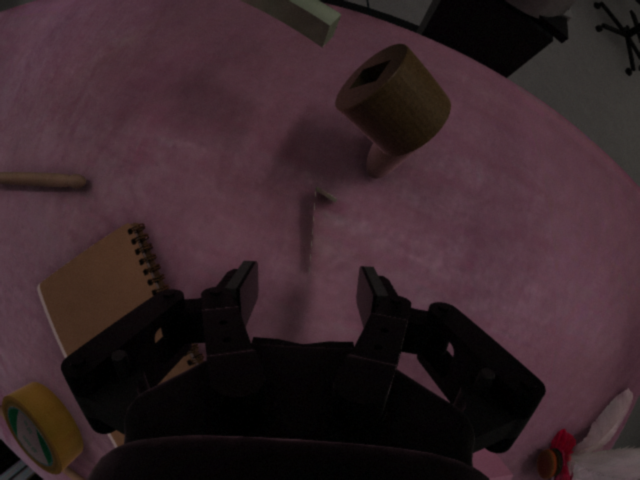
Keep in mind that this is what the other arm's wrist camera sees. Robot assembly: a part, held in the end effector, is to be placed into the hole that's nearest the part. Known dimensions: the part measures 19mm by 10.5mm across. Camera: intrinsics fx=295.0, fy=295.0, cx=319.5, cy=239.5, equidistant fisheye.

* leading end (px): (331, 31)
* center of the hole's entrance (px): (369, 74)
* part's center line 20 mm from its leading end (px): (296, 11)
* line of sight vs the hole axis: 73°
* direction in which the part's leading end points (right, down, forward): [0.82, 0.55, 0.17]
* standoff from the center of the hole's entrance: 29.2 mm
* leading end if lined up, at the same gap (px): (327, 35)

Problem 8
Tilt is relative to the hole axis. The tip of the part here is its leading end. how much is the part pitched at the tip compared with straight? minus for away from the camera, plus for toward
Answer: +19°

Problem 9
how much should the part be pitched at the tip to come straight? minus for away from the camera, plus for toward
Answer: -19°

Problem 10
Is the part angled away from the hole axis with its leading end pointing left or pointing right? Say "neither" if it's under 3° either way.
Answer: right

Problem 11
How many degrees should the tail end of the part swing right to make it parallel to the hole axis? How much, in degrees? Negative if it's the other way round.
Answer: 10
